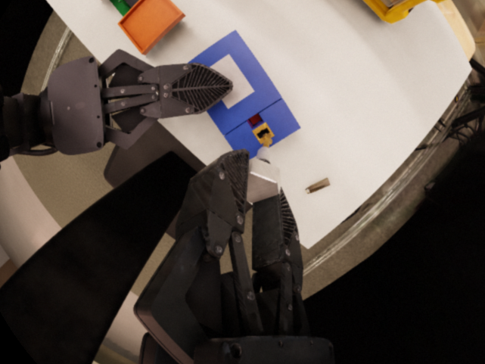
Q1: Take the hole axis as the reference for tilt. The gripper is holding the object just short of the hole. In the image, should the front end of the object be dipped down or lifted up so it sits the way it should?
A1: down
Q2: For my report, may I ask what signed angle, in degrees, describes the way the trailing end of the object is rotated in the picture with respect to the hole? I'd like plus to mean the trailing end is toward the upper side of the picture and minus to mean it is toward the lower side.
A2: -26.9°
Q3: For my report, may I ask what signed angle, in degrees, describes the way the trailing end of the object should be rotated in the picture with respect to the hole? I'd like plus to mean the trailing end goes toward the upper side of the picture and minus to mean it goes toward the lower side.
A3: +26.9°
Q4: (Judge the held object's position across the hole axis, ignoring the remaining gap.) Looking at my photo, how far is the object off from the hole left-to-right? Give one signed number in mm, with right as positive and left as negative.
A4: +5 mm
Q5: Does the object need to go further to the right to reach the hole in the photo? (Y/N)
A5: N
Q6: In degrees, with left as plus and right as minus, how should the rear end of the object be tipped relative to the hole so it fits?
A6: -10.0°
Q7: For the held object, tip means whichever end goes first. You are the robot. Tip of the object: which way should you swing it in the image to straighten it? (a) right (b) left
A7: b
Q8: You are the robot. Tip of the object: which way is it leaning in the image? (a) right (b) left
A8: a
